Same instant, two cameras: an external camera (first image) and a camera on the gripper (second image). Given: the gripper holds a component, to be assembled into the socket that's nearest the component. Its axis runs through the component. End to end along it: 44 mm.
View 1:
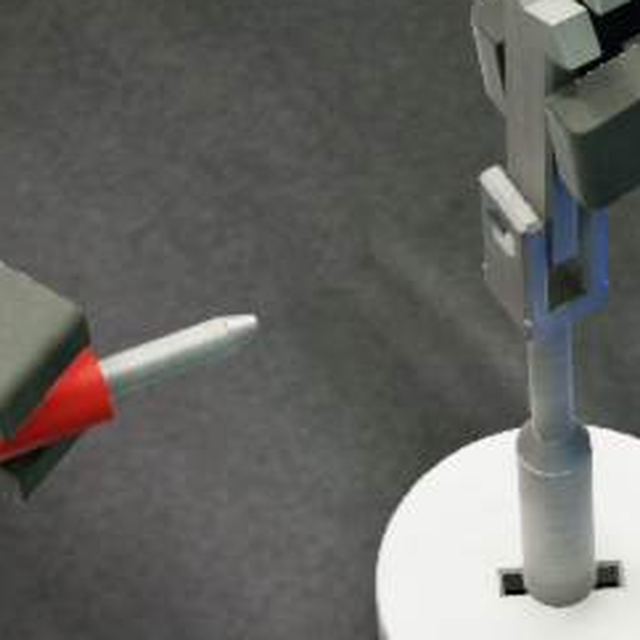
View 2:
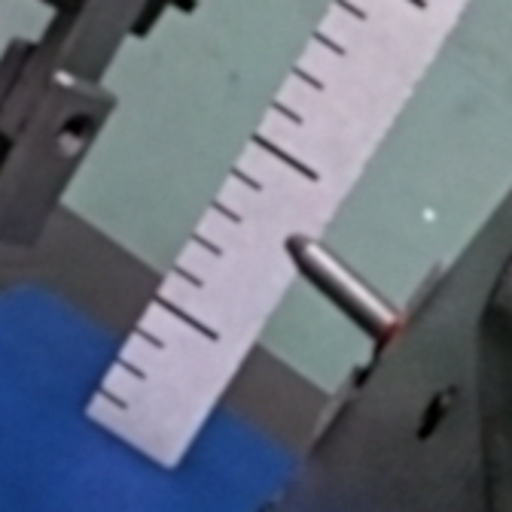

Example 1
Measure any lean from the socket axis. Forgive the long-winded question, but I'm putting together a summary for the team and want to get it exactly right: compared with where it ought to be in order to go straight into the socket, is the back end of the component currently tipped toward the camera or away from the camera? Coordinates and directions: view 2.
Toward

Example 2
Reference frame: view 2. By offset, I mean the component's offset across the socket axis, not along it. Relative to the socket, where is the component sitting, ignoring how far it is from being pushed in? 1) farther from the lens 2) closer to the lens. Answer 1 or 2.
2

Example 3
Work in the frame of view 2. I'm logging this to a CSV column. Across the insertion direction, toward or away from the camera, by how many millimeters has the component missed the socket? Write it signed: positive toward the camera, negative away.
1.6

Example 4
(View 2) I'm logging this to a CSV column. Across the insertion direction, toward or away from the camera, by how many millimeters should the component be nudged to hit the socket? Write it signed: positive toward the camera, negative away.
-1.6

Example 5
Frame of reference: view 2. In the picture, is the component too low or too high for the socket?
It's too high in the picture.
